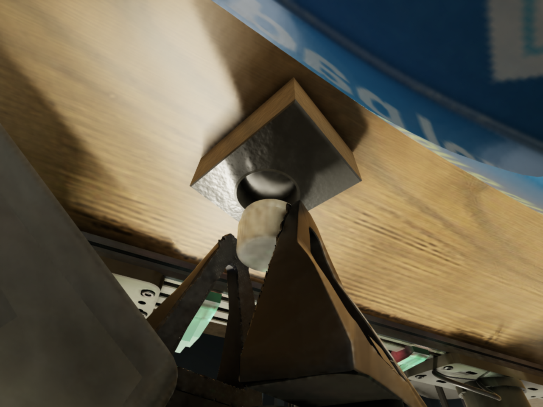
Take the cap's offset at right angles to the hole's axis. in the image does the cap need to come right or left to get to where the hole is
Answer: left
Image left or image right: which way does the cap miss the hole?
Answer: Image right
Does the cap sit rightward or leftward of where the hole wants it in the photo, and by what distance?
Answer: Rightward, 3 mm
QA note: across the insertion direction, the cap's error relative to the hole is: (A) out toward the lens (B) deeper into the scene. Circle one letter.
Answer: B
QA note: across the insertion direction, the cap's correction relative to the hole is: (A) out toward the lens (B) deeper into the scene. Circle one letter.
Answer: A
